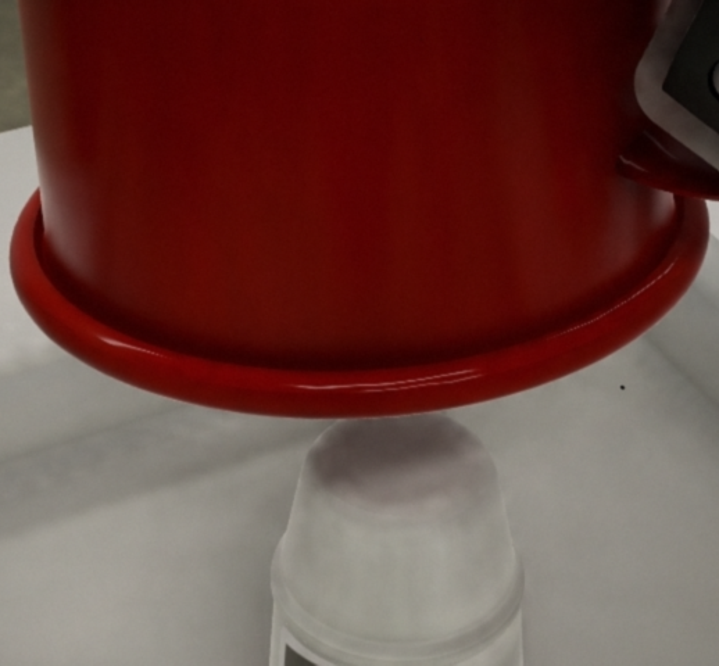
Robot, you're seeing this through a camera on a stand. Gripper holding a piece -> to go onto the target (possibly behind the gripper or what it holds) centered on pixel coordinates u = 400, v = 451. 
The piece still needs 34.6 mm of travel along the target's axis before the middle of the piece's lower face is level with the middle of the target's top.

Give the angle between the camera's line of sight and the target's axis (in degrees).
50°
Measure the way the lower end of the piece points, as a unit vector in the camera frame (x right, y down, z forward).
[0.04, 0.86, 0.50]
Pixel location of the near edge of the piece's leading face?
(350, 428)
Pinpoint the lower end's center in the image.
(361, 243)
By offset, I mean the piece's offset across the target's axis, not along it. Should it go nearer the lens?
Yes
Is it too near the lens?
No
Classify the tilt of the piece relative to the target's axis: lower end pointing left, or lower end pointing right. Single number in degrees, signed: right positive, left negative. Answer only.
+4
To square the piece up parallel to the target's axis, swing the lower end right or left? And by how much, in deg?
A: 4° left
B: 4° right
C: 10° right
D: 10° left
A
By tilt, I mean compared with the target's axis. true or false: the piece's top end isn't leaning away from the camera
false
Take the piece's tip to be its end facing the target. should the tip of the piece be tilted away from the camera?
yes
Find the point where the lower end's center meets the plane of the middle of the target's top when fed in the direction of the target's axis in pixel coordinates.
(358, 444)
